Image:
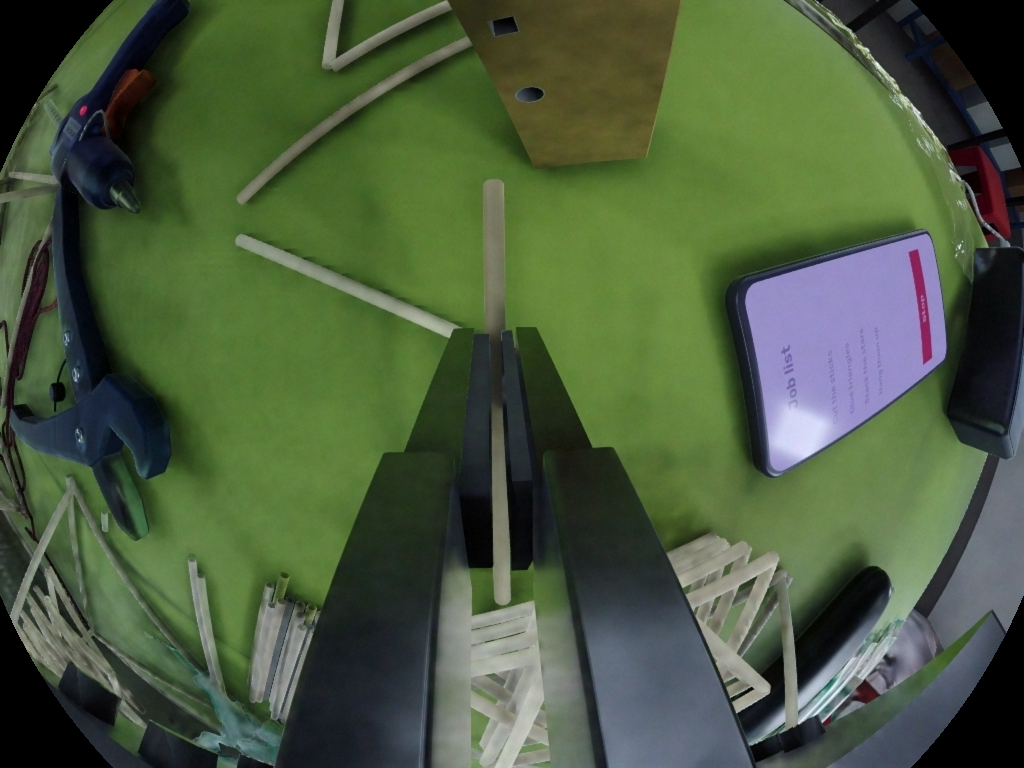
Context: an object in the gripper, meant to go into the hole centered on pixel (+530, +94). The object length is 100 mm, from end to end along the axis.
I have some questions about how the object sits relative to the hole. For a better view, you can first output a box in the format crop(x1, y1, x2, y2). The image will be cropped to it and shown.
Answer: crop(260, 50, 630, 420)
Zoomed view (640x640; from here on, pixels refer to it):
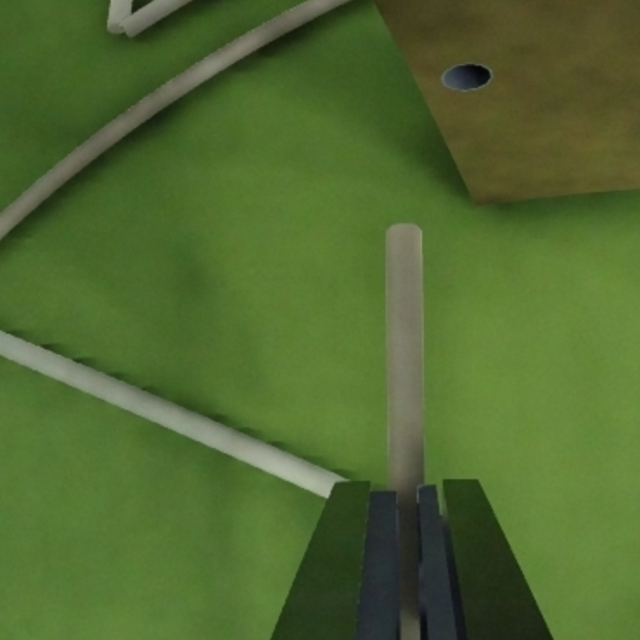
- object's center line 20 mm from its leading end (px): [405, 391]
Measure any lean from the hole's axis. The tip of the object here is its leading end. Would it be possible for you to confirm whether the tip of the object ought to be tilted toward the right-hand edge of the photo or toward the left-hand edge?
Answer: It ought to be tilted toward the left-hand edge.
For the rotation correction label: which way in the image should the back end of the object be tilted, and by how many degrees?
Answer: Right, 5°
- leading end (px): [404, 227]
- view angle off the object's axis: 71°
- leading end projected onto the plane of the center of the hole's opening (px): [391, 102]
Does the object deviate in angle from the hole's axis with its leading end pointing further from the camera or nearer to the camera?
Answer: nearer
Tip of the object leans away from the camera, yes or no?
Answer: No
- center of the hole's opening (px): [467, 77]
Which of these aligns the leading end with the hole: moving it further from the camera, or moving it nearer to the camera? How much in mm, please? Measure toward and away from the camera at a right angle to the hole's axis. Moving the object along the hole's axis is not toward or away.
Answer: 4.0 mm nearer
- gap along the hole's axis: 18.4 mm
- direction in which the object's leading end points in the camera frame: [-0.01, -0.98, -0.19]
